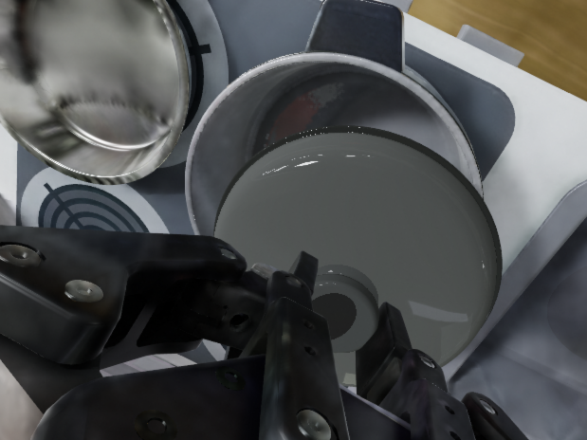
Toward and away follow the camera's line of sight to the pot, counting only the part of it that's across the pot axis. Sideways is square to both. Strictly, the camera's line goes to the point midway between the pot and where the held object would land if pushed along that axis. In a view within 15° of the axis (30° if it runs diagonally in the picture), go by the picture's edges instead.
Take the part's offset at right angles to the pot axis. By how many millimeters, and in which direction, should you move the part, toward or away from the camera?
16.3 mm toward the camera
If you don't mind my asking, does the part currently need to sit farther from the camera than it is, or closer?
closer
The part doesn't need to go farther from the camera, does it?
No, it doesn't.
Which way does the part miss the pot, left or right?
right
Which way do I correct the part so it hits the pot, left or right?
left
